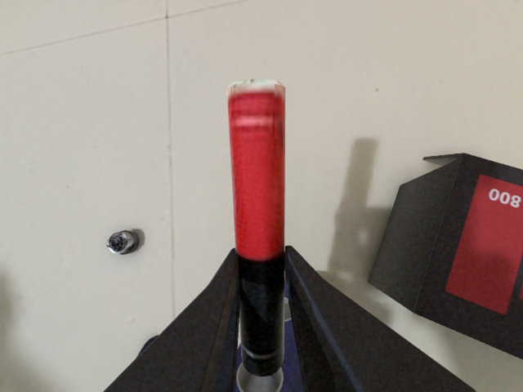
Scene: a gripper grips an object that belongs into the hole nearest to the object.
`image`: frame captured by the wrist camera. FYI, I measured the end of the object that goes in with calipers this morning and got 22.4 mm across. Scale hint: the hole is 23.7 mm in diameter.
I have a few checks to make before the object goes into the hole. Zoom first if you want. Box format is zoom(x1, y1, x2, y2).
zoom(130, 172, 350, 392)
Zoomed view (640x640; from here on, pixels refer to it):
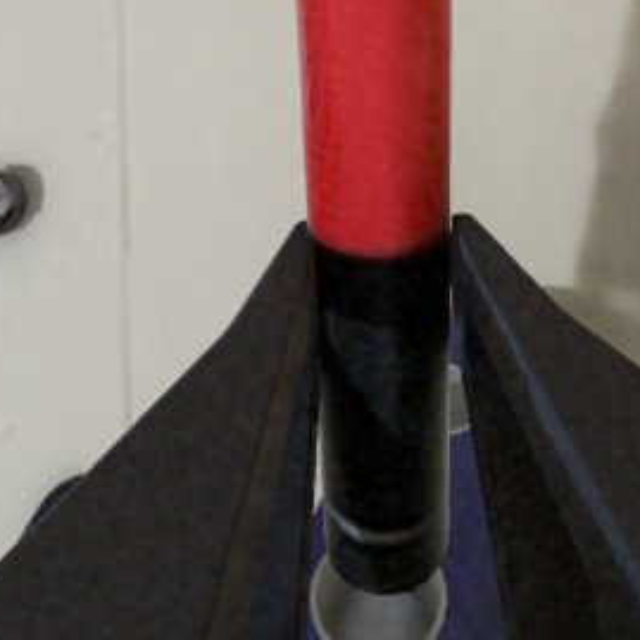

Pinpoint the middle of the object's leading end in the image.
(386, 539)

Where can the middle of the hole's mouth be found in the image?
(378, 590)

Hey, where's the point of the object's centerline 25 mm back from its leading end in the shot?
(383, 426)

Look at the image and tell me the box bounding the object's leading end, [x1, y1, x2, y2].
[326, 487, 446, 601]

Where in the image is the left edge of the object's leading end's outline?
(326, 540)

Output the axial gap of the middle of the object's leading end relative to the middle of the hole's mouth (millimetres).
15.1

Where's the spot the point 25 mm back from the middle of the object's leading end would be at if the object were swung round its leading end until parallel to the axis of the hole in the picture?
(386, 427)

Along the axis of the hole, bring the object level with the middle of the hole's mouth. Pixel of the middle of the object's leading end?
(386, 601)

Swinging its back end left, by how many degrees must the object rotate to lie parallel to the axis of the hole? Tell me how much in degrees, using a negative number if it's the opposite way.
-1.1

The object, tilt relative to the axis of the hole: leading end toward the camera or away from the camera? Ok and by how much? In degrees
0.5 degrees toward

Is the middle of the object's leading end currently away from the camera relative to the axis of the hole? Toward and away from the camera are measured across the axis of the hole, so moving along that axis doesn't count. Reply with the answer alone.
No

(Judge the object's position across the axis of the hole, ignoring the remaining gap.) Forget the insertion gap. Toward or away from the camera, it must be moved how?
Away from the camera

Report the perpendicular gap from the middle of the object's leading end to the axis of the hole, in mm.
2.5
